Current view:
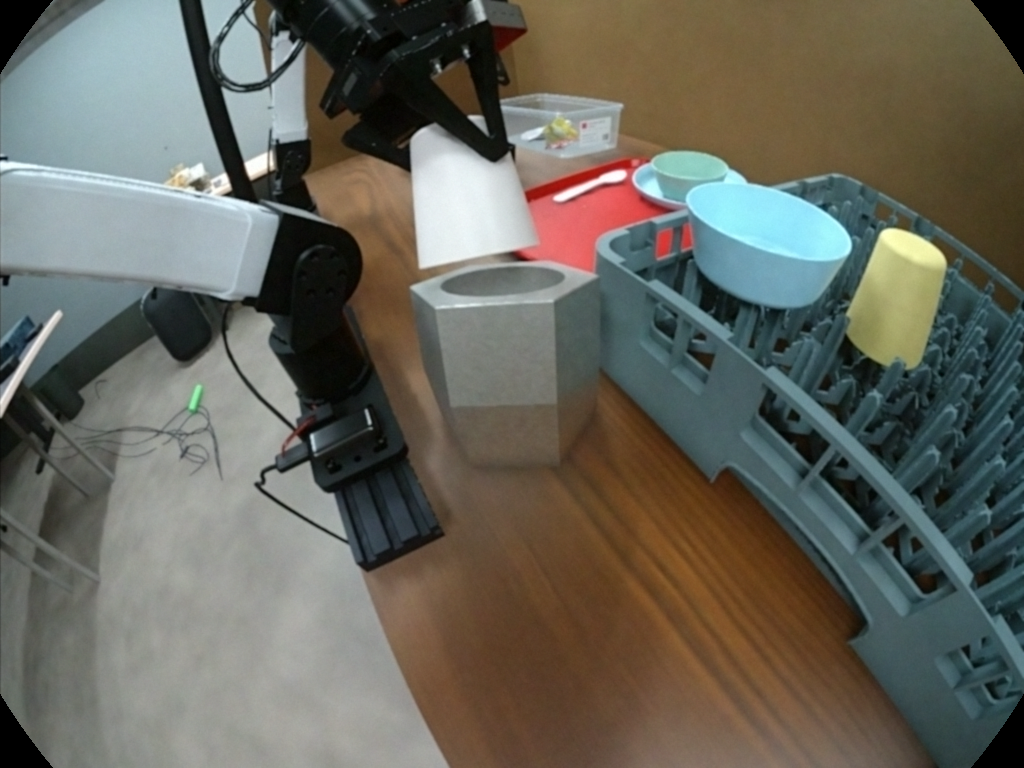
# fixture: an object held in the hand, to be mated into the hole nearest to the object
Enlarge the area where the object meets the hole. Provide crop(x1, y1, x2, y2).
crop(390, 40, 680, 330)
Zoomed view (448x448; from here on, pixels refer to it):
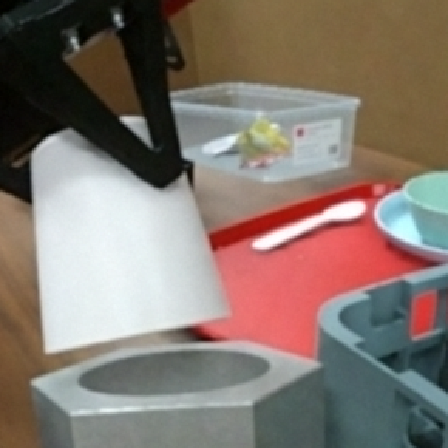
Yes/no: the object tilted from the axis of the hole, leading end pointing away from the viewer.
no
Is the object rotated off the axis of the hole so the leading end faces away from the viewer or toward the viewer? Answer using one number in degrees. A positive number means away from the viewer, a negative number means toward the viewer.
-9
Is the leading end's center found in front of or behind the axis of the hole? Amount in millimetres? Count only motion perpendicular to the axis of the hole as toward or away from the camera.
Unclear from this view: probably between 4.0 mm in front and 8.0 mm behind. A closer look or another angle would help.
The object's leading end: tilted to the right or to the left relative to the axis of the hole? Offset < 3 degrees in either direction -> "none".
right
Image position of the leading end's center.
x=138, y=334
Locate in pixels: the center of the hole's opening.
x=173, y=369
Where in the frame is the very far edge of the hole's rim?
x=170, y=350
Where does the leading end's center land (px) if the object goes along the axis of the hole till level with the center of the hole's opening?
x=142, y=372
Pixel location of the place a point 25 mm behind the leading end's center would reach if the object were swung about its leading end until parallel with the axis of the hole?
x=132, y=274
